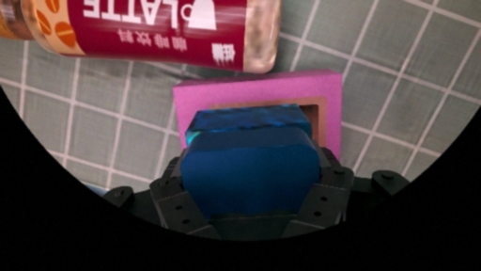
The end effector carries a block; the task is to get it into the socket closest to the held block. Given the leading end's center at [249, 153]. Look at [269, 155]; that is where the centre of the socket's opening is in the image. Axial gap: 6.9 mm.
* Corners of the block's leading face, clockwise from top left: [196, 110], [297, 103], [298, 192], [207, 197]
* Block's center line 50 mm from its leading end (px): [251, 195]
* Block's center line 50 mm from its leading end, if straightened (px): [250, 191]

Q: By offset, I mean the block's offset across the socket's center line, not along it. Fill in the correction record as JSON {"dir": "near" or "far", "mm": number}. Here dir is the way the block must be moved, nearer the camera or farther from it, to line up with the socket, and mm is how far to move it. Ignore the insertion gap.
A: {"dir": "far", "mm": 5.3}

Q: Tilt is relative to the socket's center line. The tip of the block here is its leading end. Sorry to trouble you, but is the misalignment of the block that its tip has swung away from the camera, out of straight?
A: No
